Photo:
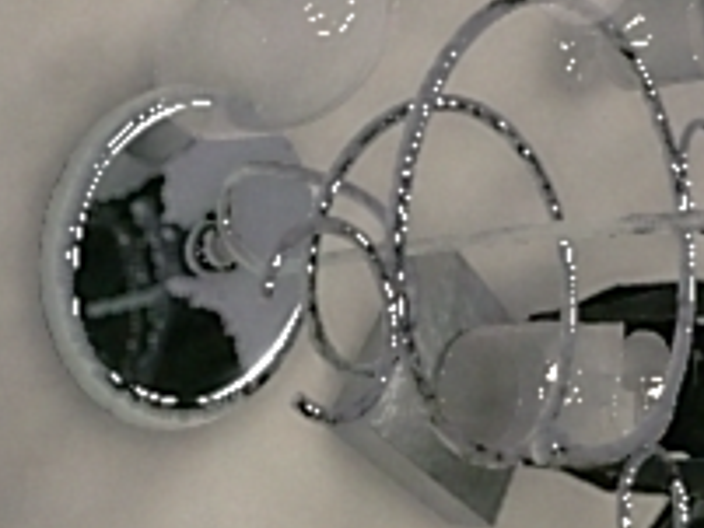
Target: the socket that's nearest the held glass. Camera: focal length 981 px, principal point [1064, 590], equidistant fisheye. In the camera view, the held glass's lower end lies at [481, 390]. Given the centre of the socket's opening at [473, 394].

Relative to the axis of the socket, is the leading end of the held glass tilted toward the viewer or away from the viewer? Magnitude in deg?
away, 1°
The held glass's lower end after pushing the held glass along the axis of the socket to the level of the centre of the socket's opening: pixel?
[469, 390]
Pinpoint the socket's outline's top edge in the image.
[475, 328]
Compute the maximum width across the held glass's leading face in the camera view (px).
126 px
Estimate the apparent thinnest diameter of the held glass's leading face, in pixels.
83 px
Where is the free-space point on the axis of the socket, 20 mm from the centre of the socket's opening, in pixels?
[498, 394]
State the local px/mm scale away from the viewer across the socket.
1.2
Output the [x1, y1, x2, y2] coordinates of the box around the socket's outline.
[427, 328, 514, 460]
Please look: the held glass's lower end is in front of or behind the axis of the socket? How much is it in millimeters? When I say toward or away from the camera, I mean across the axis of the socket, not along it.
Hard to tell from this view: somewhere between 12 mm in front and 0 mm. I'd look again from closer, or from another side.
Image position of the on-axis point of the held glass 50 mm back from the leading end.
[549, 389]
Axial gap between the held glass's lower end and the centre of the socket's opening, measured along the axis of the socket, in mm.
Hard to tell at this size: about 0 to 36 mm. A closer look would help.
